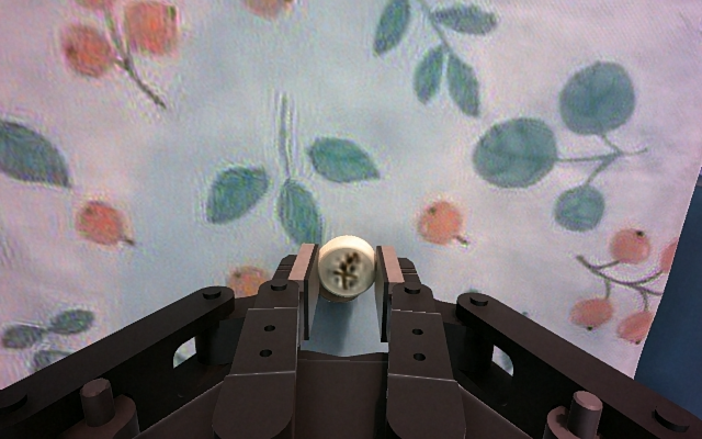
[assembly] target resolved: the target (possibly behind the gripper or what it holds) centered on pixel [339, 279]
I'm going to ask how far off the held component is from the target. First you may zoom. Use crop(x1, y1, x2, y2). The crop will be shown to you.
crop(270, 160, 440, 330)
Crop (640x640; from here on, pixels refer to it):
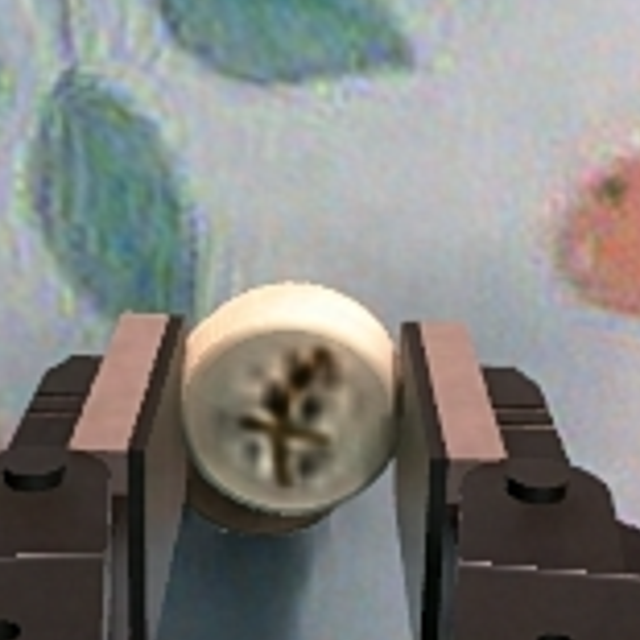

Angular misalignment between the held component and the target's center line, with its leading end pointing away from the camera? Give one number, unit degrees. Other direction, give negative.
-5

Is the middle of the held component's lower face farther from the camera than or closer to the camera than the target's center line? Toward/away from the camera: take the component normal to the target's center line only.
closer

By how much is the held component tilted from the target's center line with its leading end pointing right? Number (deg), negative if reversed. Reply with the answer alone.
-1
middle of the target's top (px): x=260, y=448
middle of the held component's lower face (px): x=293, y=377
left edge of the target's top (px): x=158, y=435
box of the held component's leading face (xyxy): [186, 279, 400, 470]
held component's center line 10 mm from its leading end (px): x=290, y=421
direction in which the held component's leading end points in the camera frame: [0.02, -0.36, 0.93]
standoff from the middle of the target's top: 3.2 mm
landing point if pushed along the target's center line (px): x=294, y=366
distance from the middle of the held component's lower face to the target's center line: 10.9 mm
